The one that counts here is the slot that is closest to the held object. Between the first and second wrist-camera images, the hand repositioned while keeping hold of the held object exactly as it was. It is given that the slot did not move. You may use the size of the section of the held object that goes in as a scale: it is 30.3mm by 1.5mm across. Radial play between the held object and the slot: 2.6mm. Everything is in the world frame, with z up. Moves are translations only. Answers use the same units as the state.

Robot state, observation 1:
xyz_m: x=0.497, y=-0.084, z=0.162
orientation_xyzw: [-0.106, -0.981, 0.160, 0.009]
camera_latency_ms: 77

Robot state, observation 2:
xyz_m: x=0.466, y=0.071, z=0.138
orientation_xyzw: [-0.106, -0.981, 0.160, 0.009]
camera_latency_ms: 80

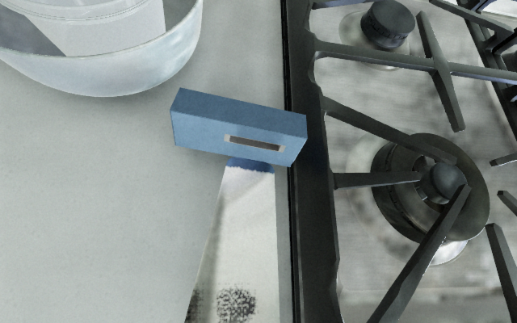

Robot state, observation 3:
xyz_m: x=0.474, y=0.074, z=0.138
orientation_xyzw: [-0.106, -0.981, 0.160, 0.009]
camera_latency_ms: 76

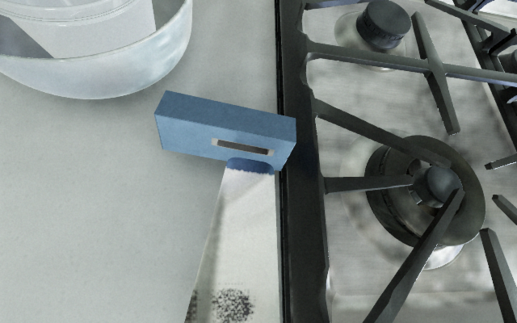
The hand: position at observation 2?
x=0.466, y=0.071, z=0.138
